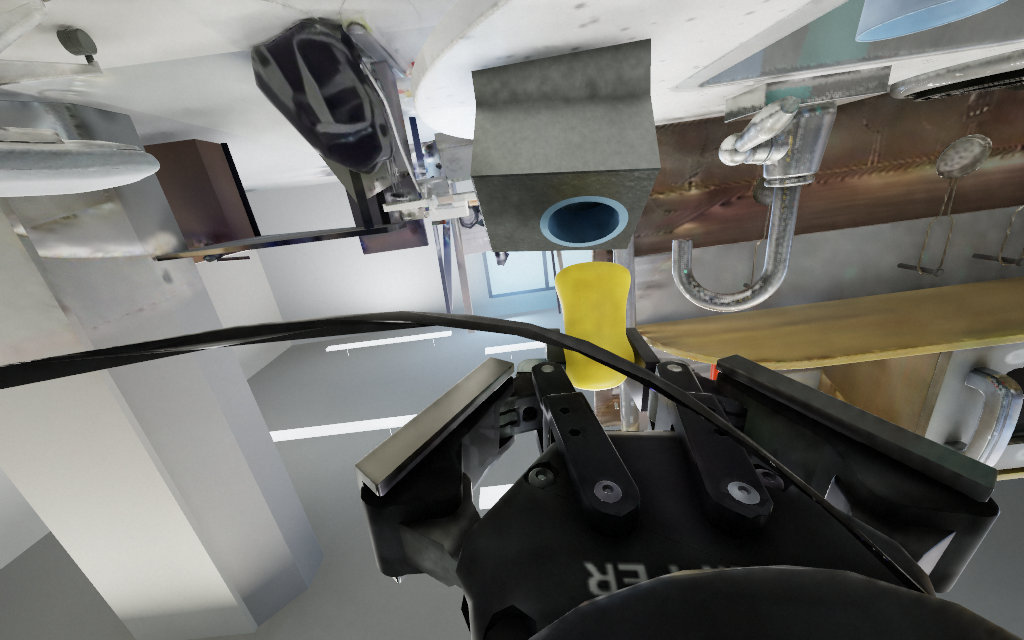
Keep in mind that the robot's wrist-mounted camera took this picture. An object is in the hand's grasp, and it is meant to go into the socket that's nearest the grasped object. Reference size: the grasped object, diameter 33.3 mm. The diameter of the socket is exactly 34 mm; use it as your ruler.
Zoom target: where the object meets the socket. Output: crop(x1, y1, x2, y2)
crop(430, 110, 760, 440)
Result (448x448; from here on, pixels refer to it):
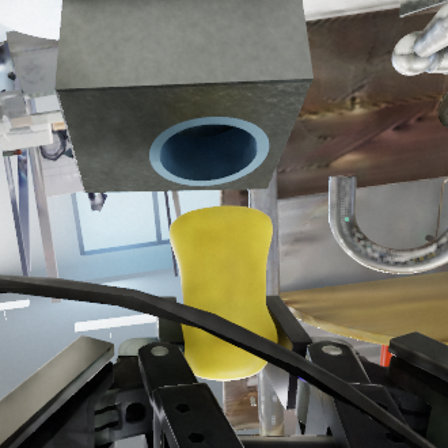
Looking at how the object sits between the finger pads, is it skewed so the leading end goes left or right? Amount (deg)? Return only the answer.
0°
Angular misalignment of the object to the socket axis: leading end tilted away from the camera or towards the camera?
Towards
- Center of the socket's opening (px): (207, 154)
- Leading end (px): (218, 222)
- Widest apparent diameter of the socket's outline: 99 px
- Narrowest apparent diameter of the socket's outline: 56 px
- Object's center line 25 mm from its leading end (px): (222, 295)
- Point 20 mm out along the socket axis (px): (209, 205)
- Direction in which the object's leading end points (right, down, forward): [0.00, -0.98, 0.21]
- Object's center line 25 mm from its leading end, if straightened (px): (222, 293)
